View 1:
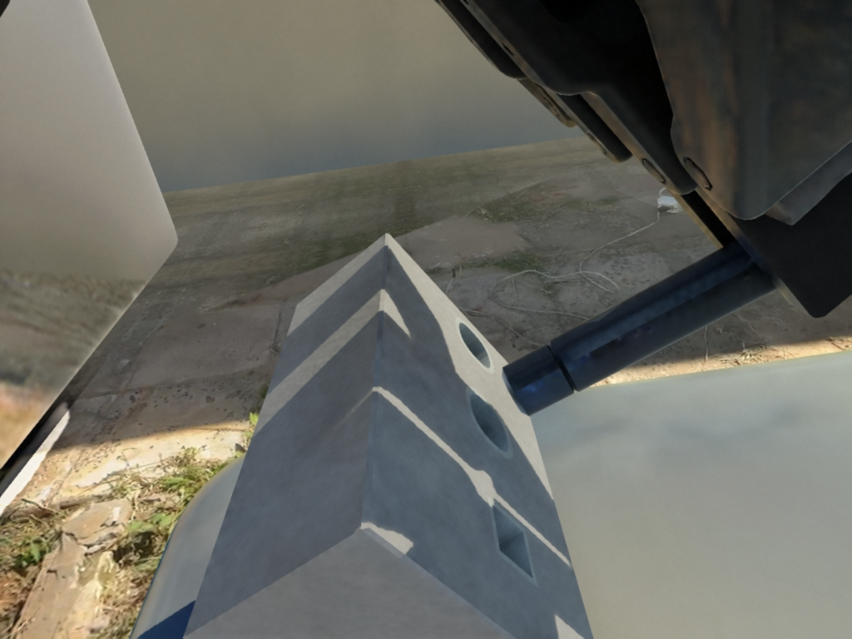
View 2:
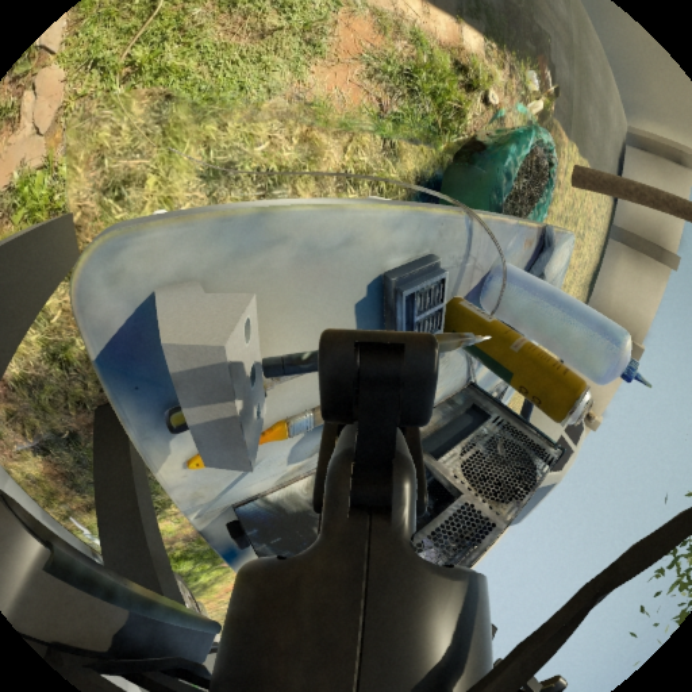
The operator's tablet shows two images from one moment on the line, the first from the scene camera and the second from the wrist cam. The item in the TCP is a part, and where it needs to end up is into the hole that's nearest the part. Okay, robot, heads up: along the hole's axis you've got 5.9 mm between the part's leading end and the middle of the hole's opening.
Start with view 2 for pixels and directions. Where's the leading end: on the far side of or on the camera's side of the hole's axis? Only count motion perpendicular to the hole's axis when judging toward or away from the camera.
Camera's side

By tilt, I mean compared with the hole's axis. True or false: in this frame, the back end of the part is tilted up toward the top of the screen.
True

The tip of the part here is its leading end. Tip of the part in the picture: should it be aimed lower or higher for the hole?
higher

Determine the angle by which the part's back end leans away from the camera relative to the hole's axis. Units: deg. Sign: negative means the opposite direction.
5

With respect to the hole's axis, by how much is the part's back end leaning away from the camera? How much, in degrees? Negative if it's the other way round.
5

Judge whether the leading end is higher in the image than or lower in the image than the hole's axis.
Higher

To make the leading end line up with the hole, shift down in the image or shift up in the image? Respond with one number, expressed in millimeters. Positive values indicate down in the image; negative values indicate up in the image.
4
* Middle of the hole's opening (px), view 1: [489, 421]
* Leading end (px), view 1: [511, 393]
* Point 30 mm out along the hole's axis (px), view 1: [618, 340]
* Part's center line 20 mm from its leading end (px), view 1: [598, 348]
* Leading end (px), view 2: [262, 368]
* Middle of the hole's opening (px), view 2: [253, 375]
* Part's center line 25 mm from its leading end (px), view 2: [307, 362]
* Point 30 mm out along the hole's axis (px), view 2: [306, 378]
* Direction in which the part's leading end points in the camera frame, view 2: [-0.98, 0.13, -0.17]
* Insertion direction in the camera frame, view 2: [-1.00, -0.04, -0.07]
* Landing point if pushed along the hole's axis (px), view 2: [252, 367]
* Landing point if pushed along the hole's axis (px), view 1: [488, 408]

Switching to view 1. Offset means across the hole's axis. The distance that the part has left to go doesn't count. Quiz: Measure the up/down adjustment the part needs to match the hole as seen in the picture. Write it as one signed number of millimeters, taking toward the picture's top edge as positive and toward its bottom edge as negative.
-2 mm

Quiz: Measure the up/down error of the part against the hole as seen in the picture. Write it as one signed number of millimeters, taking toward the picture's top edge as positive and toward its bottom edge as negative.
+2 mm

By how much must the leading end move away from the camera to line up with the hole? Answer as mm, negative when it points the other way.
-4

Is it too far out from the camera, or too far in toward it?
Too far out from the camera, 4 mm.
